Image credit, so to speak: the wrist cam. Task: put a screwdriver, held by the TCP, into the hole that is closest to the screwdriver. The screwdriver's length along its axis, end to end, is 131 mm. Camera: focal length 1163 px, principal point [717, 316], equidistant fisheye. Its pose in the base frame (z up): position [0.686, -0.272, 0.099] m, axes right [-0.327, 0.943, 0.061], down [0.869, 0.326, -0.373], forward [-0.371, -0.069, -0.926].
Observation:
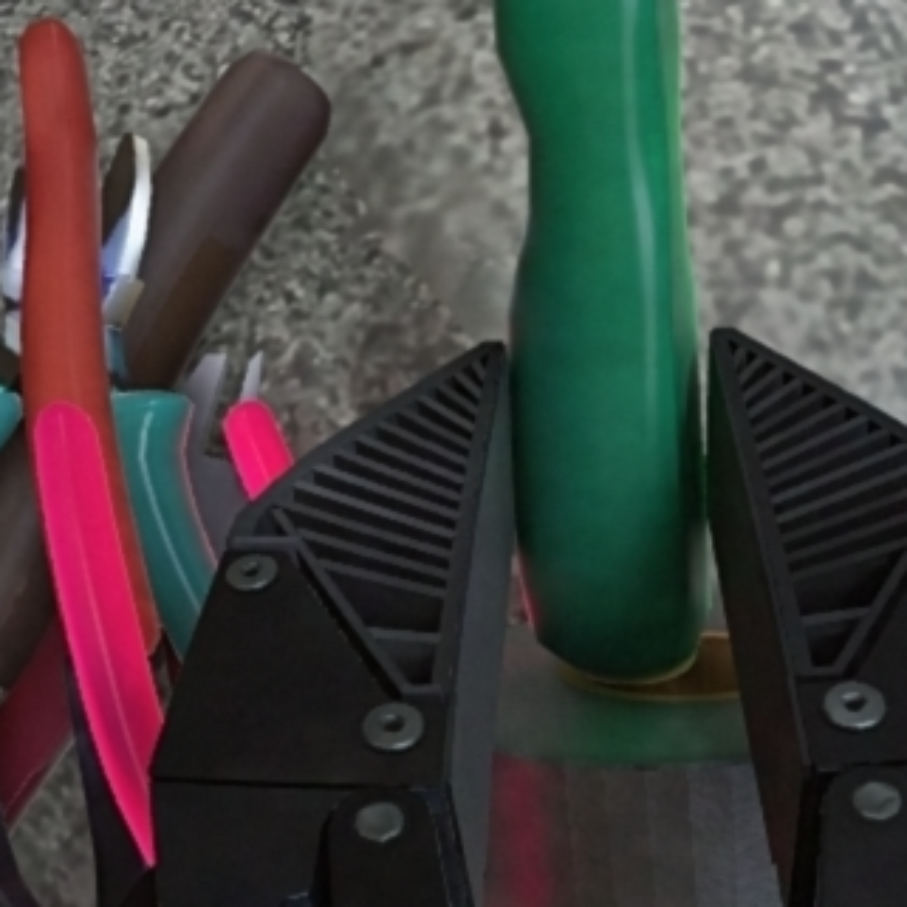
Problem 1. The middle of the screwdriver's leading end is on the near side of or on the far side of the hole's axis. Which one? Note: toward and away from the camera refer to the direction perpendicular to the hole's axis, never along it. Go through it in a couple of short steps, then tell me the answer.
Leading end at [632, 664], hole at [683, 663]
Gap along the axis ≈ 1.8 mm
Pushed straight in, it lands at [633, 677]
Its miss has a component of 9.9 px to the near side
Scale that way ≈ 2.25 px/mm
Offset = 9.9 / 2.25 = 4.4 mm
Answer: Near side

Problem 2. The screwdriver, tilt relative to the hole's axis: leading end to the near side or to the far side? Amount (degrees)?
Far side, 13°

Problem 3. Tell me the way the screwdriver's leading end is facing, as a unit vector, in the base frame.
[0.74, 0.33, -0.59]

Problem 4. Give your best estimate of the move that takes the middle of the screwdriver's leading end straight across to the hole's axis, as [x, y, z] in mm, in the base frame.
[-4.4, 5.8, -3.9]

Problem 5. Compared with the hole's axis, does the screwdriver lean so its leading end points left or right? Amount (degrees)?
0°
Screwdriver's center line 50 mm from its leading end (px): [606, 309]
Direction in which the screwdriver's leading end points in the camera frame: [0.04, 0.97, 0.25]
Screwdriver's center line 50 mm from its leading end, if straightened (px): [607, 298]
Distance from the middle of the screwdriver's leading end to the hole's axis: 8.3 mm
